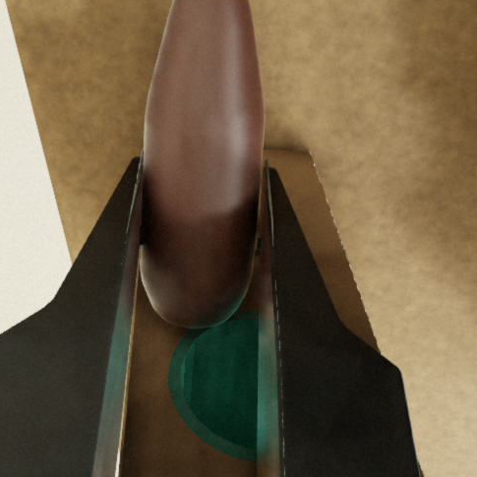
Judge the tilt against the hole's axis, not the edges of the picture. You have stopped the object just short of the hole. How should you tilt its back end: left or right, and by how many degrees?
Right, 2°

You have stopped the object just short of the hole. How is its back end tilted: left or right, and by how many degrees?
Left, 2°

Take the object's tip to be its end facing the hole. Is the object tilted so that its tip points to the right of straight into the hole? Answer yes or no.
yes

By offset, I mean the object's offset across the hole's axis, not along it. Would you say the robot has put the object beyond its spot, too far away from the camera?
Yes

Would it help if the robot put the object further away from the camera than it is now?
No

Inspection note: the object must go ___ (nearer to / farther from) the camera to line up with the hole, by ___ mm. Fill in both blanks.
Nearer to, 9.0 mm

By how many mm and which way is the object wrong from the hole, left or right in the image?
10.4 mm left

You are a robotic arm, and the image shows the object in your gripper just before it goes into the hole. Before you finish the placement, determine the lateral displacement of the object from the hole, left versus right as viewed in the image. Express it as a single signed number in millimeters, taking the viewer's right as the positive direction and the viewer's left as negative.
-10.4 mm

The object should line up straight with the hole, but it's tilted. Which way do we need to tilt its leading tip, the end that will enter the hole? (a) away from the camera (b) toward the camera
a

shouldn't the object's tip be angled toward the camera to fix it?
no

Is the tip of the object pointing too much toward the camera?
Yes
